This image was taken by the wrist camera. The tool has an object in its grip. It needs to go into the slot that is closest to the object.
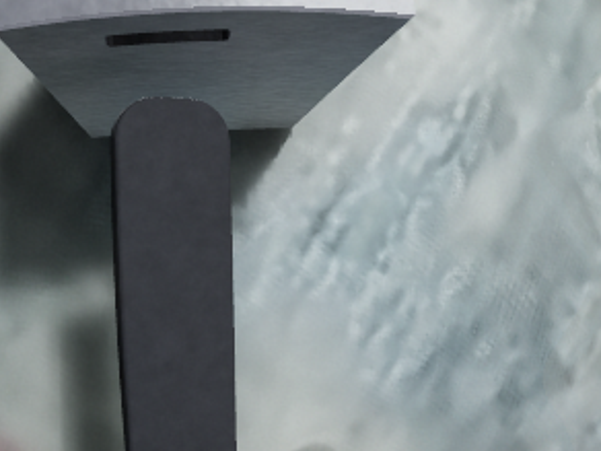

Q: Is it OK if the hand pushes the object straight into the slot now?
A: Not yet. Turn the object 19.6° anticlockwise, as seen from its back end. Then guide it straight in.
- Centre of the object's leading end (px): (170, 99)
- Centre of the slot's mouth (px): (167, 37)
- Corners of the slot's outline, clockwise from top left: (103, 36), (231, 29), (228, 40), (107, 47)
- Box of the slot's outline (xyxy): [103, 29, 231, 47]
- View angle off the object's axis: 76.2°
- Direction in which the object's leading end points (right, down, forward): [-0.02, -0.99, -0.17]
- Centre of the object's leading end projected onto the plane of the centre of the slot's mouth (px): (167, 36)
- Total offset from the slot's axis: 0.03 cm
